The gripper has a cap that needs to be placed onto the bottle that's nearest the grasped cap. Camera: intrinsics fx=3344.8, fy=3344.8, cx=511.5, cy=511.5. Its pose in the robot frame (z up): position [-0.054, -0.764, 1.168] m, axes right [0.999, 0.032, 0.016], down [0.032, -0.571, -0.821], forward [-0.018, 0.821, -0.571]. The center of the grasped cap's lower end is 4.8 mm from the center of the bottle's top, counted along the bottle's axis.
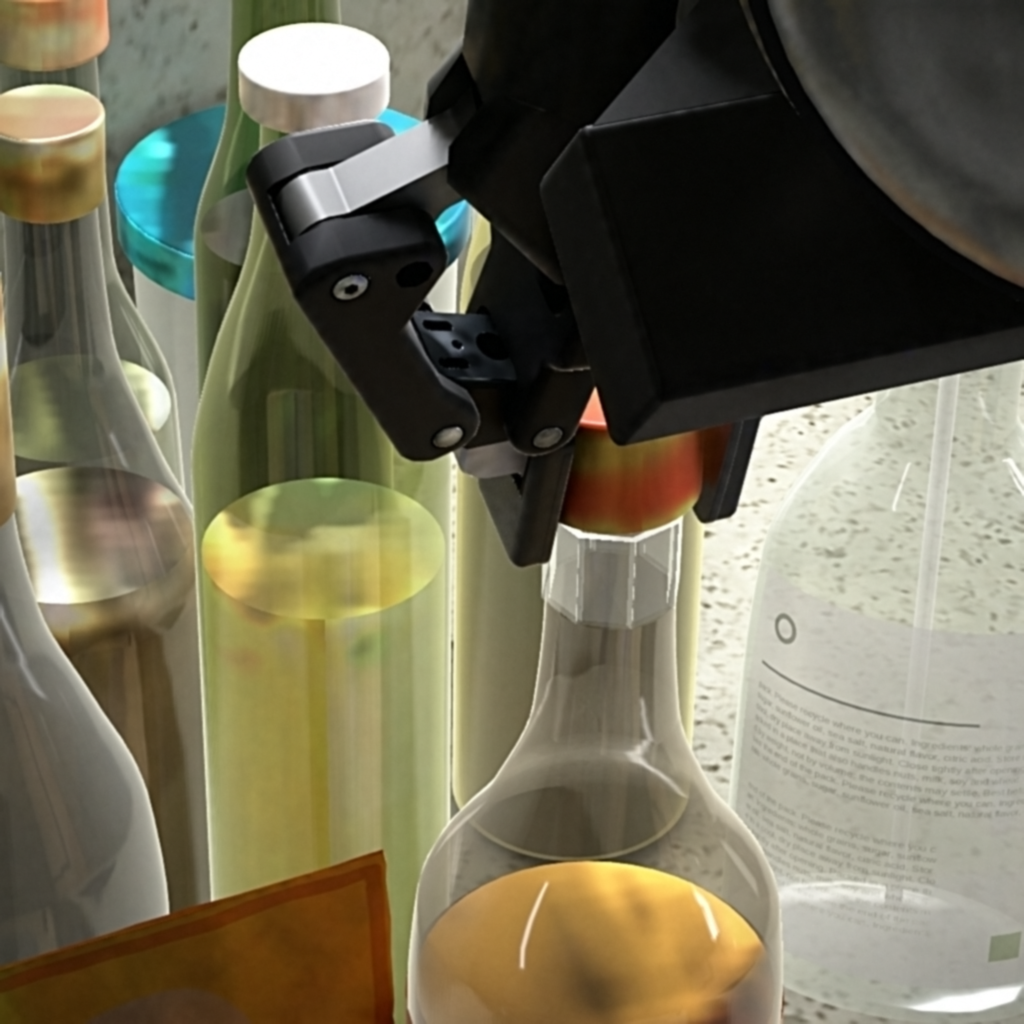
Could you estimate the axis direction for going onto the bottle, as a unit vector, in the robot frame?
[0.00, 0.00, -1.00]
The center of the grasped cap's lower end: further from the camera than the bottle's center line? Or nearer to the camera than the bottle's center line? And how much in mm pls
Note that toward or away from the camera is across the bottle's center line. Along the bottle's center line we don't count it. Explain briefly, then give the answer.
Bottom at (614, 487), bottle at (614, 501)
Gap along the axis ≈ 4.8 mm
Pushed straight on, it lands at (613, 510)
Its miss has a component of 8.8 px nearer to the camera
Scale that way ≈ 3.23 px/mm
Offset = 8.8 / 3.23 = 2.7 mm
Final answer: Nearer, 2.7 mm
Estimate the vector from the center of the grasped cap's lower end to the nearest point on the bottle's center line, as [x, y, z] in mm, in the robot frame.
[0.2, 2.7, 0.0]
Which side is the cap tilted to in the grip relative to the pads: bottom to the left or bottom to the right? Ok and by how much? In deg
0°
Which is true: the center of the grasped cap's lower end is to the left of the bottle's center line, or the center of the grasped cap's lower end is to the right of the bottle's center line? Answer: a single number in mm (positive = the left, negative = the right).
0.1
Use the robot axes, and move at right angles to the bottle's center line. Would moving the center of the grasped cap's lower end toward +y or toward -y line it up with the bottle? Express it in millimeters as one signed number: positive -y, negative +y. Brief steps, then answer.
Move to the right ≈ 0.1 mm, along [1.00, -0.02, 0.00]
Move further from the camera ≈ 2.7 mm, along [0.02, 1.00, 0.00]
y: 0.1 × -0.02 + 2.7 × 1.0 = 2.7 mm
Final answer: -2.7
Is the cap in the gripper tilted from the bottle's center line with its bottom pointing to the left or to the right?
Right
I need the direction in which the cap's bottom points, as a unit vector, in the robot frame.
[0.03, -0.01, -1.00]
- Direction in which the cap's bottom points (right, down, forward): [0.01, 0.83, 0.56]
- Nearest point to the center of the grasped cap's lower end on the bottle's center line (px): (615, 478)
